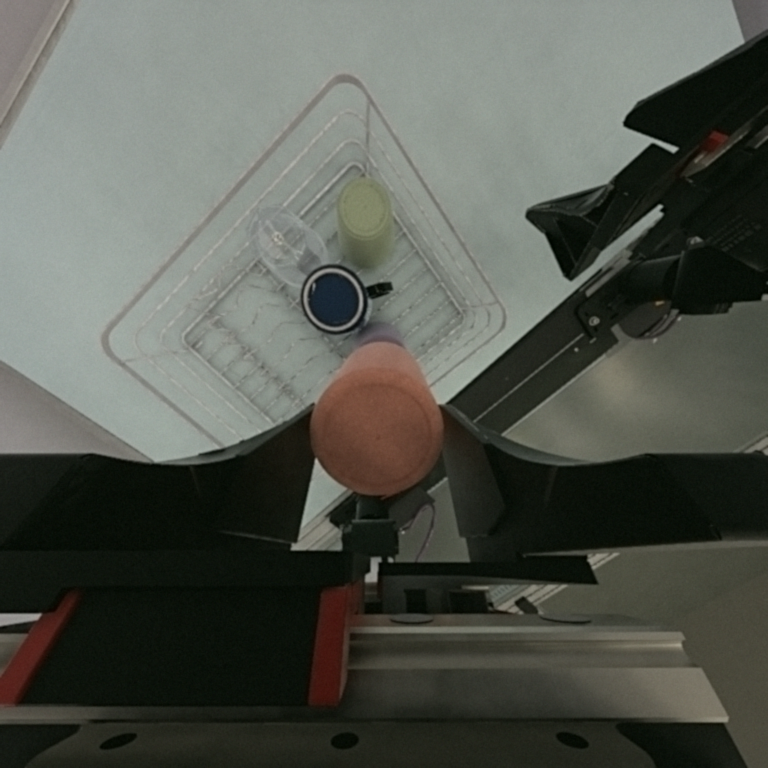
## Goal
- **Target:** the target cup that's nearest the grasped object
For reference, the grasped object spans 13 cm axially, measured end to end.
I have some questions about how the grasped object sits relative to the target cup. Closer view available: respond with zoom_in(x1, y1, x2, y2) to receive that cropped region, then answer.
zoom_in(290, 300, 520, 530)
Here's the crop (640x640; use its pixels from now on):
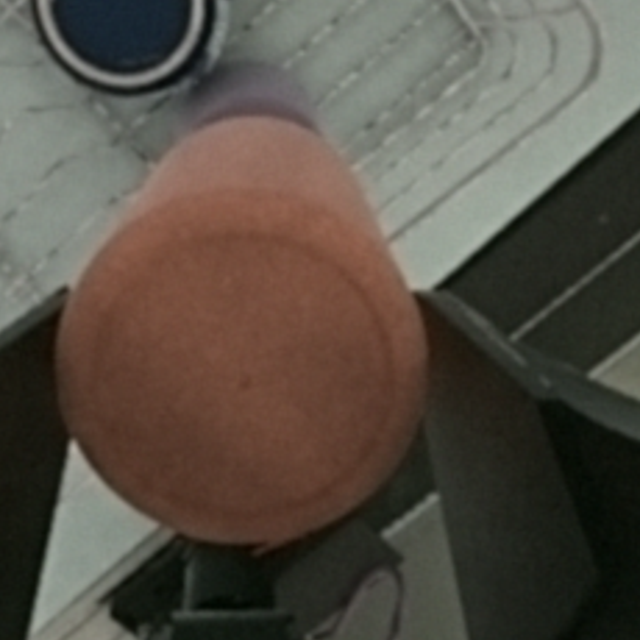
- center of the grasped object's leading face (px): (254, 235)
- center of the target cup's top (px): (256, 176)
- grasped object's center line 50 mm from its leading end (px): (251, 268)
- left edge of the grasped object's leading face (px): (136, 236)
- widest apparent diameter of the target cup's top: 147 px
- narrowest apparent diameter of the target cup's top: 144 px
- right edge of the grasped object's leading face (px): (371, 235)
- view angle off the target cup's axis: 11°
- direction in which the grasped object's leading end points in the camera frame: [0.01, -0.19, 0.98]
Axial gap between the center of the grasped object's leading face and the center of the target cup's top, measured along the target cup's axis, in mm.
Hard to tell when looking along the axis: probably 12 to 39 mm. A side view would settle it.
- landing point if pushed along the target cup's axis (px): (251, 219)
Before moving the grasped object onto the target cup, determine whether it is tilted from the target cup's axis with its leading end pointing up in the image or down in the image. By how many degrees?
down, 5°
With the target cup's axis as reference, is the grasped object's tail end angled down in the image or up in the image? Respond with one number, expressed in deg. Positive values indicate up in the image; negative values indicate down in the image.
+5
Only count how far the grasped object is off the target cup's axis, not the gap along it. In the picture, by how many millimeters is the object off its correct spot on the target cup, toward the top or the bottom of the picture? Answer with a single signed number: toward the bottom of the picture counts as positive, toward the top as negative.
+17.6 mm
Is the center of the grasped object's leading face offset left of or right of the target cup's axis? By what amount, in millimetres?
left, 2.1 mm
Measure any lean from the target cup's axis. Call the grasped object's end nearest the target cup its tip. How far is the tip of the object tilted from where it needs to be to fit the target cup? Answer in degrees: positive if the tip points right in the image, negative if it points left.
+3°
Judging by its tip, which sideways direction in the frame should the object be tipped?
Left
